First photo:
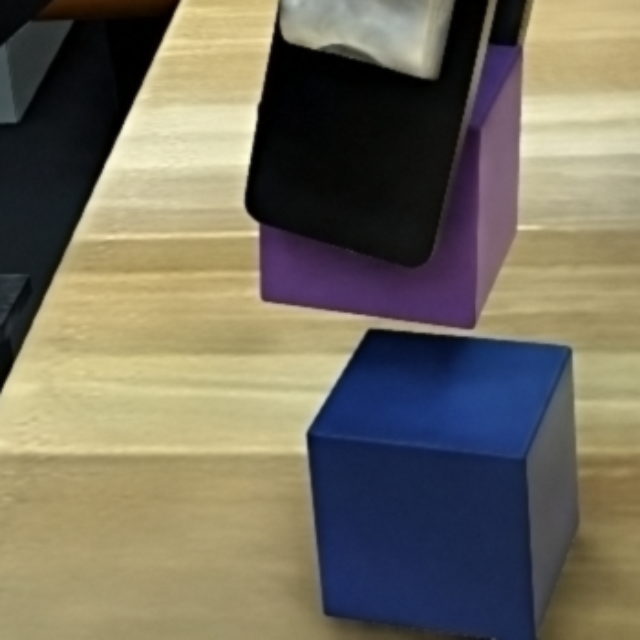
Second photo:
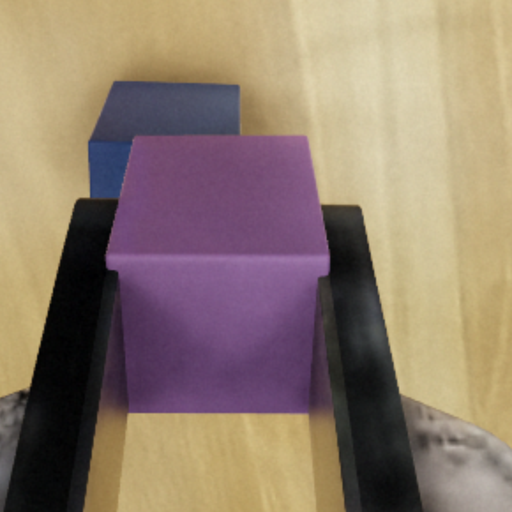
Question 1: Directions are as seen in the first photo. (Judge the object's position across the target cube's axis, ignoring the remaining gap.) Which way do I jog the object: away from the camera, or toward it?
toward

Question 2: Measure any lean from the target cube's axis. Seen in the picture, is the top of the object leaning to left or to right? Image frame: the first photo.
right

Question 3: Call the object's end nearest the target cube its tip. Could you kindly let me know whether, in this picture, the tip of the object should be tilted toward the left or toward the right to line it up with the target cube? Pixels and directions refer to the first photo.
The tip should be tilted toward the right.

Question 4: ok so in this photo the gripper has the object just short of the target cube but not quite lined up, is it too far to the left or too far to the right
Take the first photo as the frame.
too far to the left

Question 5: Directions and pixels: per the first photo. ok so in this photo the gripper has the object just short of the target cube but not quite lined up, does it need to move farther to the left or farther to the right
farther to the right

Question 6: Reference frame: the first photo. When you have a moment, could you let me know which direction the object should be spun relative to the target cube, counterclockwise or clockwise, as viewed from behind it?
Clockwise

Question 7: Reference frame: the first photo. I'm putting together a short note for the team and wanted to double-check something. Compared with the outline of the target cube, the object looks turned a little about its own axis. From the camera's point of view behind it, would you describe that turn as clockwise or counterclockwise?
Counterclockwise
